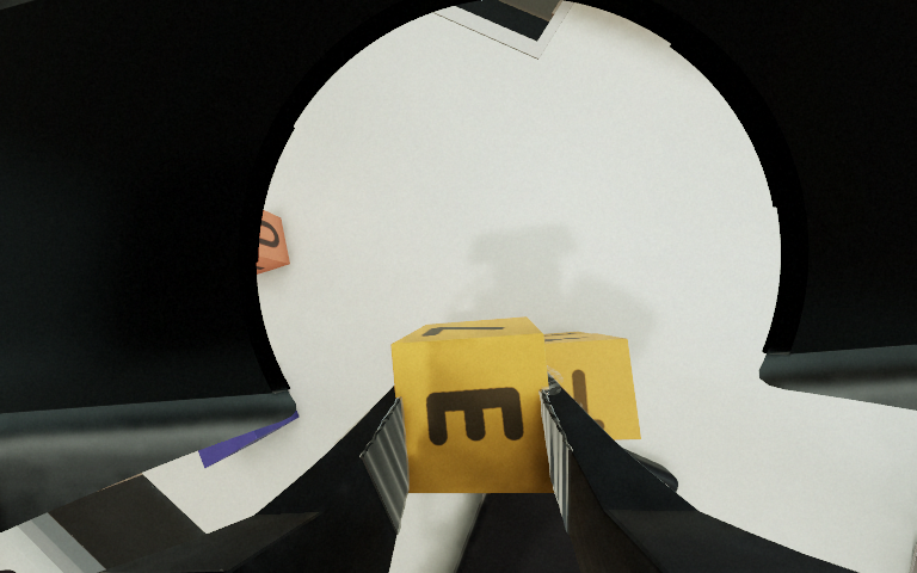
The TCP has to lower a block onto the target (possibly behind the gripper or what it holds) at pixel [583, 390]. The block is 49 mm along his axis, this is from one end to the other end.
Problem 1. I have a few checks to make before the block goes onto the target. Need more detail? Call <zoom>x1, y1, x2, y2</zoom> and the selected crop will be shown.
<zoom>230, 133, 670, 573</zoom>
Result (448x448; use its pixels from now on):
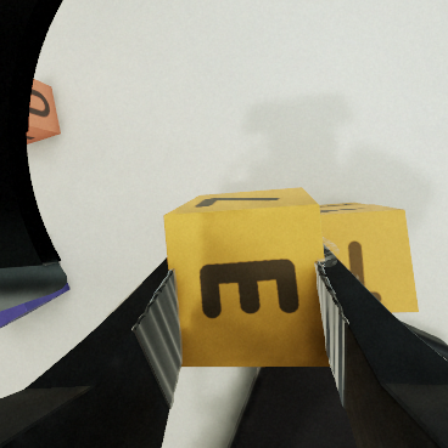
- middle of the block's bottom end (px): x=254, y=242
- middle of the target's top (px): x=360, y=262
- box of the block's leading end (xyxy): [199, 187, 312, 296]
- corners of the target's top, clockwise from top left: x=304, y=215, x=405, y=209, x=419, y=312, x=314, y=315
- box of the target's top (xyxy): [304, 209, 419, 315]
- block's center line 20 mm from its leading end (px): x=251, y=257
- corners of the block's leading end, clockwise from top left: x=199, y=195, x=302, y=187, x=312, y=292, x=208, y=296
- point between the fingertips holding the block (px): x=248, y=250
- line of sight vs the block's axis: 16.5 deg
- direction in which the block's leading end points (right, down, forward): [0.13, 0.00, 0.99]
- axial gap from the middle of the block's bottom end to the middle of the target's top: 16.6 mm
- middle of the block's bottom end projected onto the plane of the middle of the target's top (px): x=256, y=237
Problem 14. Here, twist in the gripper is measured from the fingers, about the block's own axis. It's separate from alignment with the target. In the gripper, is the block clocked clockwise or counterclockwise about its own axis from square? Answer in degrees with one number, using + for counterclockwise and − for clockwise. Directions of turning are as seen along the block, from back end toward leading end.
-1.0
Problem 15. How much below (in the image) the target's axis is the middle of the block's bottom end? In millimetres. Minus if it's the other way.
-11.2
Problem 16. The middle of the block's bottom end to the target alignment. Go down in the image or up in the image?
down
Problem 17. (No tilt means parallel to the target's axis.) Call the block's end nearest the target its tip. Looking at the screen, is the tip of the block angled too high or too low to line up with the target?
Too high
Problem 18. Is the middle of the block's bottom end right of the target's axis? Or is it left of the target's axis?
left
